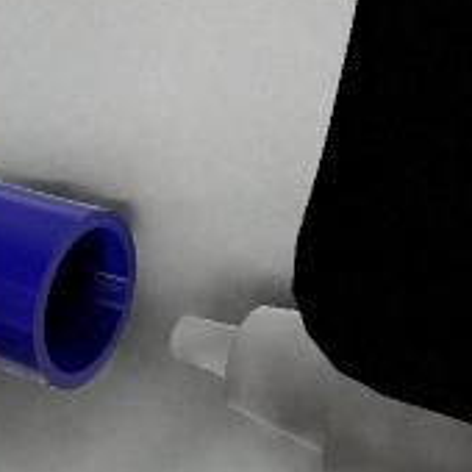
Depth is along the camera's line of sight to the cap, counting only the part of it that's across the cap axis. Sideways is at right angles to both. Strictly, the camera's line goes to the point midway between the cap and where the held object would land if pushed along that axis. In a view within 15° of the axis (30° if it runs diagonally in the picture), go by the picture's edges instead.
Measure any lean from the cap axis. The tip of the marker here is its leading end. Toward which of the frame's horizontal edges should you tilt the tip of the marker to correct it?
Toward the bottom edge
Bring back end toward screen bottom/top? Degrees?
Toward screen top, 2°
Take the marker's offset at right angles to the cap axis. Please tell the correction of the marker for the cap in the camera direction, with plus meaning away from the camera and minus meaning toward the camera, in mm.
-1.7 mm
